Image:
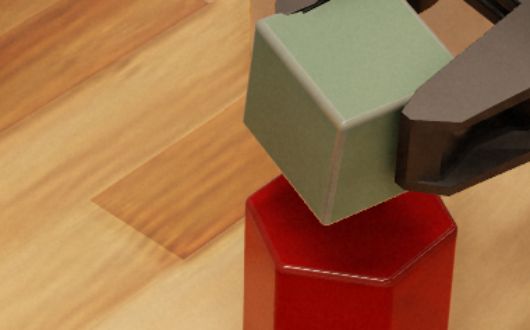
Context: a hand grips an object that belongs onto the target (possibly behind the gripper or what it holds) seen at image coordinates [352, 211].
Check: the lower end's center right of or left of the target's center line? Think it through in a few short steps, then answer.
Lower end at (344, 149), target at (352, 211)
Gap along the axis ≈ 18.2 mm
Pushed straight on, it lands at (340, 220)
Its miss has a component of 10.8 px left
Scale that way ≈ 5.09 px/mm
Offset = 10.8 / 5.09 = 2.1 mm
=> Left

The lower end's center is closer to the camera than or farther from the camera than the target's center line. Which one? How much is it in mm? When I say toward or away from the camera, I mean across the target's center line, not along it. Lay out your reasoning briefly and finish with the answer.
Lower end at (344, 149), target at (352, 211)
Gap along the axis ≈ 18.2 mm
Pushed straight on, it lands at (340, 220)
Its miss has a component of 9.4 px closer to the camera
Scale that way ≈ 3.36 px/mm
Offset = 9.4 / 3.36 = 2.8 mm
=> Closer, 2.8 mm

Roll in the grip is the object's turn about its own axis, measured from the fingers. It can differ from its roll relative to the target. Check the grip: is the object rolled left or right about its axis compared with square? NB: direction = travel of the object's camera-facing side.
Left

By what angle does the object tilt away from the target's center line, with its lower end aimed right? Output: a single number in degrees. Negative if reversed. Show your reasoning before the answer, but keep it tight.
Lower end at (344, 149)
20 mm back along its center line: (358, 78)
If it were straight, that would be at (348, 66)
The difference has a component of 11.3 px right
At about 5.41 px/mm, that's 11.3 / 5.41 = 2.1 mm
Its upper end leans asin(2.1 / 20) = 6° that way, so its lower end points left
=> -6

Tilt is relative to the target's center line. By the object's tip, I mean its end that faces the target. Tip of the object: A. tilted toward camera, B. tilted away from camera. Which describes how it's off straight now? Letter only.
B

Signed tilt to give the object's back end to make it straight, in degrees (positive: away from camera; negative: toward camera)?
+9°
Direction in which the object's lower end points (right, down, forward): [-0.14, 0.64, 0.75]
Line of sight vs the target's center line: 49°
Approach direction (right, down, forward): [-0.04, 0.76, 0.65]
